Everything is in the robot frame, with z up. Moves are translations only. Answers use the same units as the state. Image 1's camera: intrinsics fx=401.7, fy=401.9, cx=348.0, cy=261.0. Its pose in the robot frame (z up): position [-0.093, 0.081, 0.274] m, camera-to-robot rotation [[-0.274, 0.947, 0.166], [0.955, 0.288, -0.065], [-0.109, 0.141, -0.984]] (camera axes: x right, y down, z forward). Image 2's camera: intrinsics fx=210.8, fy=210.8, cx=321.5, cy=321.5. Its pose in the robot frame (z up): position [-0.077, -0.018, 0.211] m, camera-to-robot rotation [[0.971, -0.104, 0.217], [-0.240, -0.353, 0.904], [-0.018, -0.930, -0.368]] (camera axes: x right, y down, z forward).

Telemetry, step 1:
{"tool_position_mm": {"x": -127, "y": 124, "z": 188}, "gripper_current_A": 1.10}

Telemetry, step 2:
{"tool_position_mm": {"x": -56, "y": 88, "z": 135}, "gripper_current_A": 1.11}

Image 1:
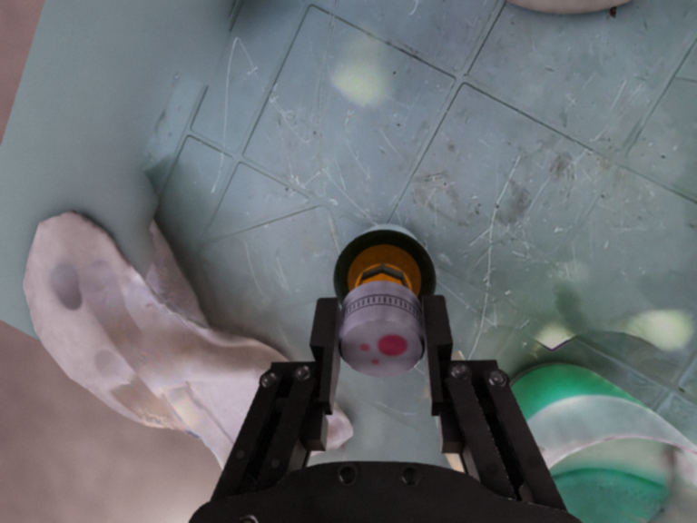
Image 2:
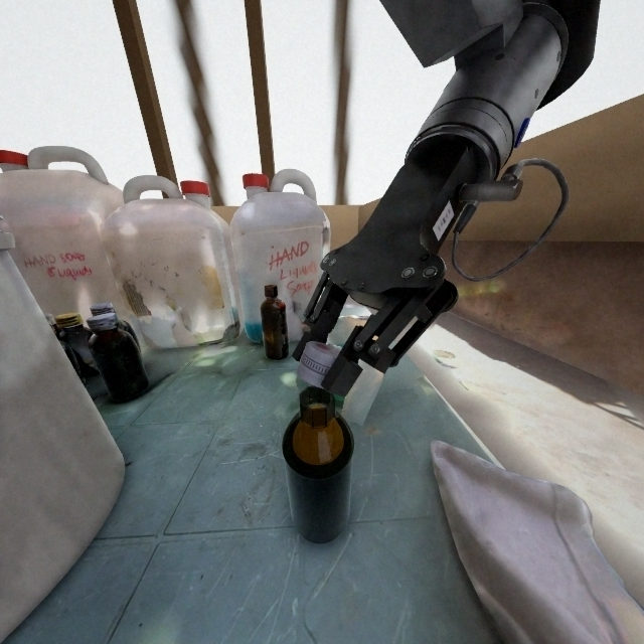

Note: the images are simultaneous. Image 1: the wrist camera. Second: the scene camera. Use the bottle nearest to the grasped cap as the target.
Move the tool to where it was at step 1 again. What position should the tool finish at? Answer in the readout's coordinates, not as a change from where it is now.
{"x": -127, "y": 124, "z": 188}
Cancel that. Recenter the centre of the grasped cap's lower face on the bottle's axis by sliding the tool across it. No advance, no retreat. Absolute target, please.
{"x": -58, "y": 87, "z": 135}
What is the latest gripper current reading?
1.11 A
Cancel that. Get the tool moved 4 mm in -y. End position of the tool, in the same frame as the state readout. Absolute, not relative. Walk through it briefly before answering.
Now at {"x": -56, "y": 88, "z": 135}
Move by {"x": 0, "y": -4, "z": 0}
x: -56 + 0 = -56
y: 88 - 4 = 84
z: 135 + 0 = 135
Answer: {"x": -56, "y": 84, "z": 135}
